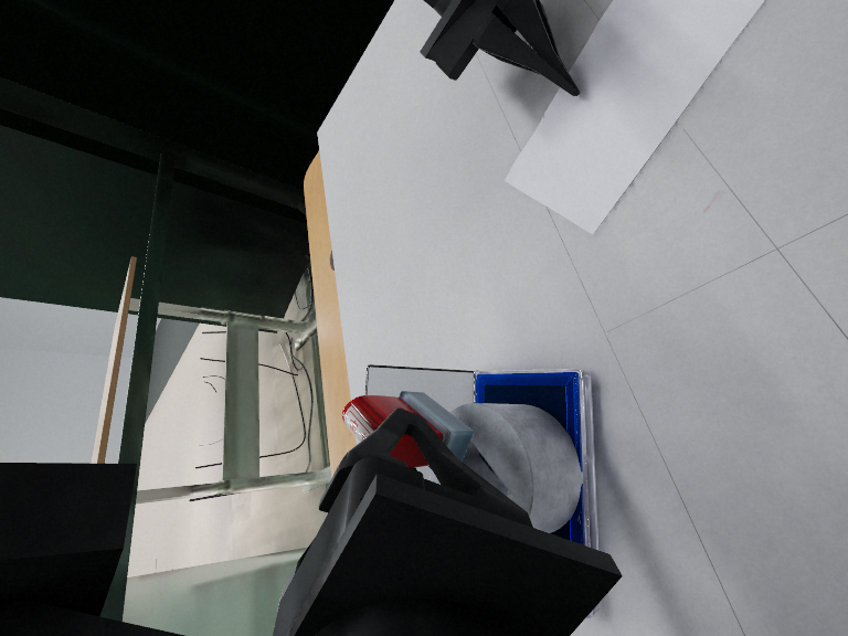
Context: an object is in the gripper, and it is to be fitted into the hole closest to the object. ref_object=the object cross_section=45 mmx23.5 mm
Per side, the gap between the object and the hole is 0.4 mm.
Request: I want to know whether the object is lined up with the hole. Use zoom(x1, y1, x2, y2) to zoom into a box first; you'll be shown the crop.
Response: zoom(330, 270, 590, 530)
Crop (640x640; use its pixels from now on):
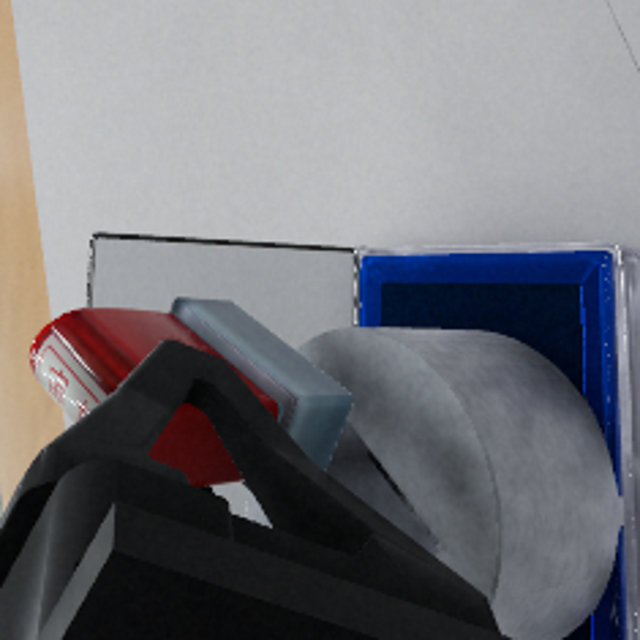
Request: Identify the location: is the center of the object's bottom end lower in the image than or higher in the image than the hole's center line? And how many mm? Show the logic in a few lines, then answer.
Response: Leading end at [270, 390], hole at [355, 500]
Gap along the axis ≈ 24.8 mm
Pushed straight in, it lands at [344, 387]
Its miss has a component of 113.4 px up in the image
Scale that way ≈ 4.39 px/mm
Offset = 113.4 / 4.39 = 25.8 mm
So: 25.8 mm higher
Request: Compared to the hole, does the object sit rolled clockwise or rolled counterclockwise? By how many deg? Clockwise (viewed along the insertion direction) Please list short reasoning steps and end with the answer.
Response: Across its leading end, its midline runs from [252, 436] to [288, 343]
Matched to the hole, that would run from [245, 428] to [295, 351]
So it's rolled about 14° counterclockwise
So: 14 degrees counterclockwise
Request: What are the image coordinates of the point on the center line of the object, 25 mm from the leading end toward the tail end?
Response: [187, 392]
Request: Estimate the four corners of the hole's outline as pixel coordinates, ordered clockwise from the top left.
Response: [326, 392], [442, 546], [387, 621], [281, 462]
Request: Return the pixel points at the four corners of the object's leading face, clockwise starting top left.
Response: [229, 298], [356, 396], [317, 495], [196, 384]
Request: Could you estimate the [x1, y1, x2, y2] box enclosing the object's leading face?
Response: [196, 298, 356, 495]
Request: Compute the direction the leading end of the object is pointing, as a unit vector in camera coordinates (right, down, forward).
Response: [0.73, 0.17, 0.66]
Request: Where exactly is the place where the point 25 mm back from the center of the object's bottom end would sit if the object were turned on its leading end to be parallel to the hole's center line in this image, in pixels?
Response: [184, 393]
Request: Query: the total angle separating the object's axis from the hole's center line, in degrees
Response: 3
